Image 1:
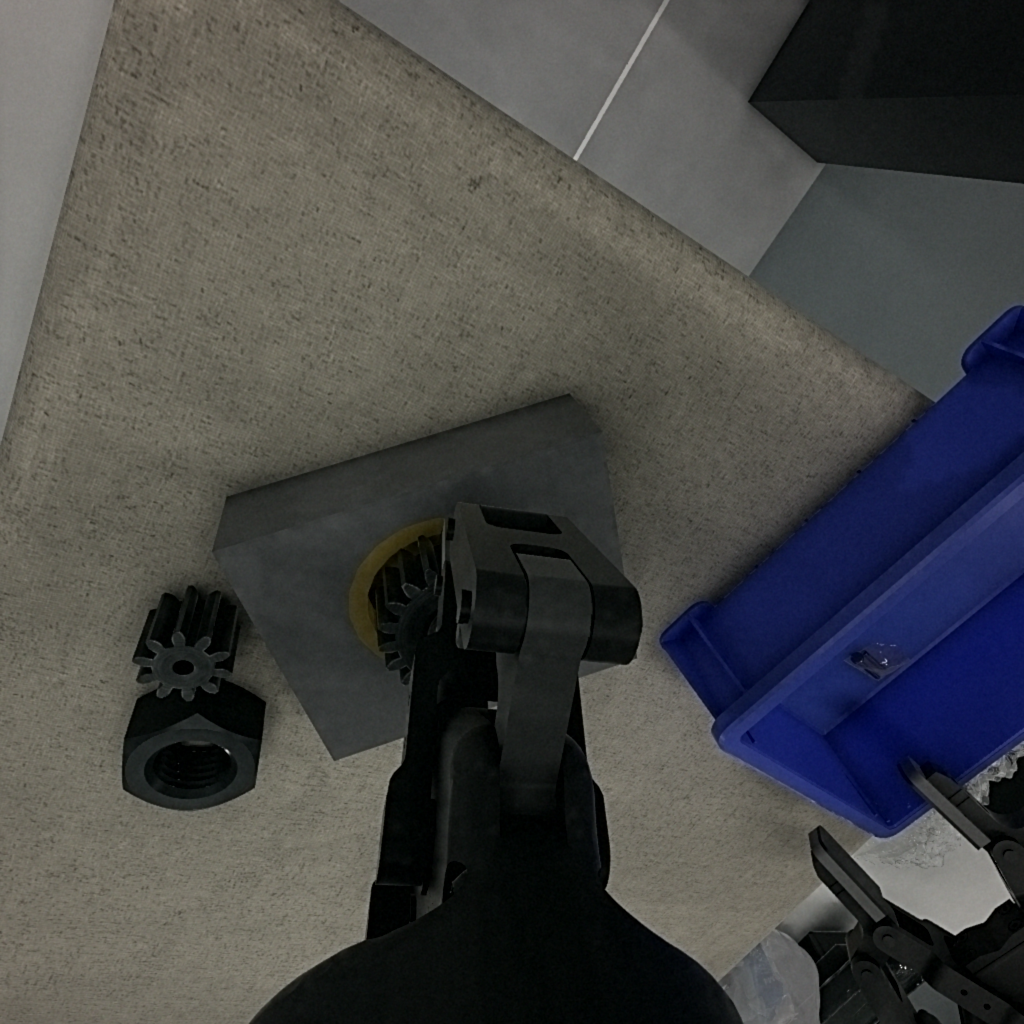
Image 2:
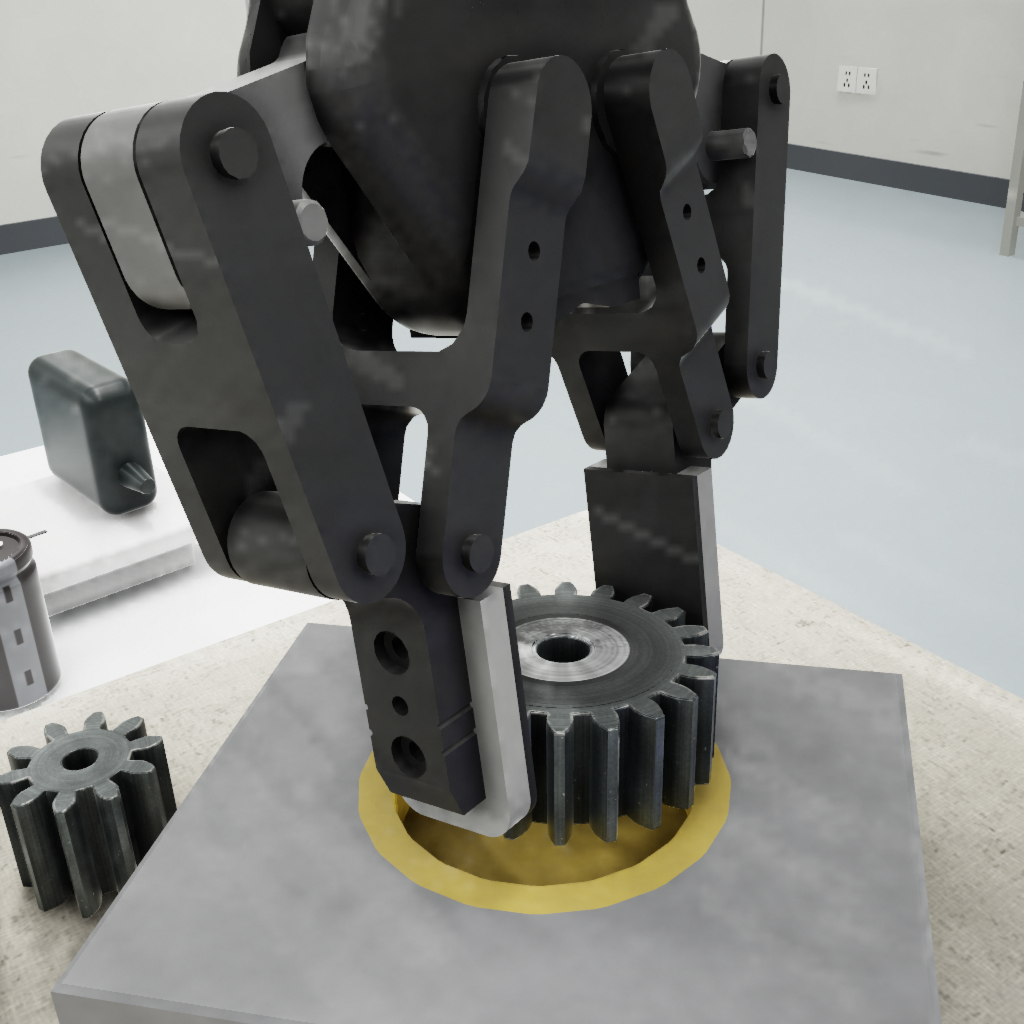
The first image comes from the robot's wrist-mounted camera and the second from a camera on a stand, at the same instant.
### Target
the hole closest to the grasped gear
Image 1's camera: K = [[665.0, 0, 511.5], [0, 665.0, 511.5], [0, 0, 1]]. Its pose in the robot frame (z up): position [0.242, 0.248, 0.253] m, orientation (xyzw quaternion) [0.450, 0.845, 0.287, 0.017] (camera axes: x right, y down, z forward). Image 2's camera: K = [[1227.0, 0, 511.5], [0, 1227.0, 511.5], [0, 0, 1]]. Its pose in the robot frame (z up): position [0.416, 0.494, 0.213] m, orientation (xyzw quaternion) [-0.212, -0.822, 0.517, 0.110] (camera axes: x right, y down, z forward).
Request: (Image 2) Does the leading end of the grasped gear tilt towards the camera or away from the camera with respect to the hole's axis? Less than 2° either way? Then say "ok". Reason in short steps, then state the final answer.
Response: If it were straight, the grasped gear would be seen about 53° from end-on
It's seen about 56° from end-on
Its back end leans 56 - 53 = 3° away from the camera, so its leading end points towards the camera
So: towards

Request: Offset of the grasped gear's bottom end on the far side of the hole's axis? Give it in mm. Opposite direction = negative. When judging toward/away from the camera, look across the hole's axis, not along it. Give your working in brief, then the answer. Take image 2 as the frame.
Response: Image 2: leading end at (563, 752), hole at (543, 777)
Image 1: leading end at (454, 595), hole at (446, 599)
Let g be the gap along the axis, d the offset away from image 2's camera, and s the offset to the right in image 2
s ≈ 3.5 mm
In image 2 it looks 4.0 mm out along the axis: 0.78 g + 0.62 d - 0.01 s = 4.0
In image 1 it looks -0.5 mm out along the axis: 0.62 g - 0.75 d - 0.22 s = -0.5
Solving: g = 3.3 mm, d = 2.4 mm
So: +2.4

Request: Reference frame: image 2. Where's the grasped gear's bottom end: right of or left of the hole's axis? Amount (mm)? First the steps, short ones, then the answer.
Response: Leading end at (563, 752), hole at (543, 777)
Gap along the axis ≈ 3.3 mm
Pushed straight in, it lands at (563, 768)
Its miss has a component of 20.7 px right
Scale that way ≈ 5.89 px/mm
Offset = 20.7 / 5.89 = 3.5 mm
So: right, 3.5 mm

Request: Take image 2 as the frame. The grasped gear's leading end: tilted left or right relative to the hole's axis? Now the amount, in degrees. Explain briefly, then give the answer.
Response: Leading end at (563, 752)
20 mm back along its center line: (563, 648)
If it were straight, that would be at (561, 653)
The difference has a component of 2.2 px right
At about 6.15 px/mm, that's 2.2 / 6.15 = 0.4 mm
Its back end leans asin(0.4 / 20) = 1° that way, so its leading end points left
So: left, 1°

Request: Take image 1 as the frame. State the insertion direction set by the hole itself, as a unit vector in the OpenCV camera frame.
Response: [-0.23, -0.50, 0.83]

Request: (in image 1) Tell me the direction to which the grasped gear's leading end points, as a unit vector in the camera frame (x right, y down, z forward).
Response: [-0.22, -0.44, 0.87]

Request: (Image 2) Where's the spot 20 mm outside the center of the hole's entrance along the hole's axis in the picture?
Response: (540, 678)

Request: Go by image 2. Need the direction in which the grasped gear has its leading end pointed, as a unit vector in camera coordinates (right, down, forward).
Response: [0.02, 0.92, 0.38]

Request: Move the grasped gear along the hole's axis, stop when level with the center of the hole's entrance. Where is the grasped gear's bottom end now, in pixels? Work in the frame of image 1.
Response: (452, 589)

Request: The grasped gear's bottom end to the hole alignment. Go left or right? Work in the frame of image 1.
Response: left

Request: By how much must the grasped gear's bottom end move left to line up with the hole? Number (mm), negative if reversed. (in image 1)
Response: +2.7
